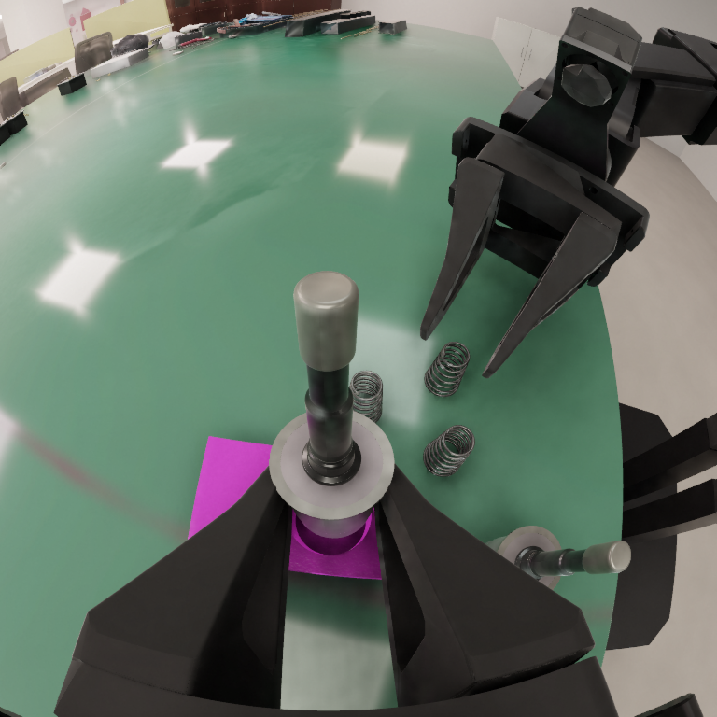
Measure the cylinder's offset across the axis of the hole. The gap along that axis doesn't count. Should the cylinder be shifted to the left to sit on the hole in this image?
Yes

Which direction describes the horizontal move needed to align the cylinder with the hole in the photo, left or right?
Left

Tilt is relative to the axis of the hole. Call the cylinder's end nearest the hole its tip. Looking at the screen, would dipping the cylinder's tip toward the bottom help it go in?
No

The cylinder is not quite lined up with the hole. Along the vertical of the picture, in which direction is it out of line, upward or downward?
Upward

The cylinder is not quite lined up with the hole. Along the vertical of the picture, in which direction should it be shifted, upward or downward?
Downward

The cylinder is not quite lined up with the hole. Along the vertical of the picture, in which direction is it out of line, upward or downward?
Upward
